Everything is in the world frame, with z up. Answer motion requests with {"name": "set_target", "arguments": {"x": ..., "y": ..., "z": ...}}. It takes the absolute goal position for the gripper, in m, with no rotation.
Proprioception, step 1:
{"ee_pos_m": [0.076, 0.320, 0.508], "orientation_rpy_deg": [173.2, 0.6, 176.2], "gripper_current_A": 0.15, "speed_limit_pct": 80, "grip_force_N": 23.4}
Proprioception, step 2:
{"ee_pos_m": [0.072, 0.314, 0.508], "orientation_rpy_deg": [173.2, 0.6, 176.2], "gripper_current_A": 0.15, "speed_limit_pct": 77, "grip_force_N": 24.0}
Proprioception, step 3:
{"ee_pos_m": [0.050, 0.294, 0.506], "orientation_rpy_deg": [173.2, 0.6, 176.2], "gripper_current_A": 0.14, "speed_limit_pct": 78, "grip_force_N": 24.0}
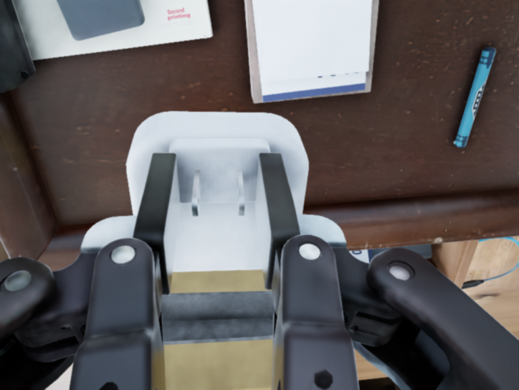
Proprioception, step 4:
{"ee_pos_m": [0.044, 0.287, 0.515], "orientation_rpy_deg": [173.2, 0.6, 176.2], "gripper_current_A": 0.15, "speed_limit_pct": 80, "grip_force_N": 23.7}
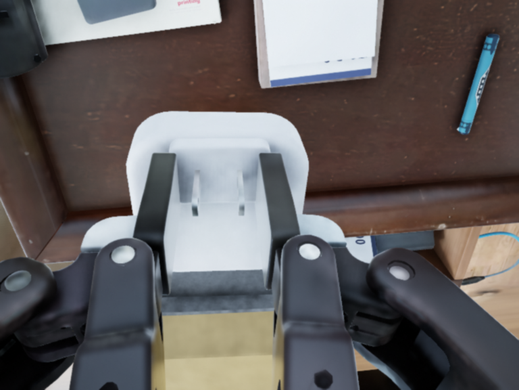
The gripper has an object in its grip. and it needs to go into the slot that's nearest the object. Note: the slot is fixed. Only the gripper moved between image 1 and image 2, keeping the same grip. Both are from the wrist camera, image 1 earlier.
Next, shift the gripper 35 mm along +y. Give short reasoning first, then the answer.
Now at [0.044, 0.287, 0.515]
Move by [0.000, 0.035, 0.000]
x: 0.044 + 0.000 = 0.044
y: 0.287 + 0.035 = 0.322
z: 0.515 + 0.000 = 0.515
=> {"name": "set_target", "arguments": {"x": 0.044, "y": 0.322, "z": 0.515}}
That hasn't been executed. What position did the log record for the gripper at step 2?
[0.072, 0.314, 0.508]
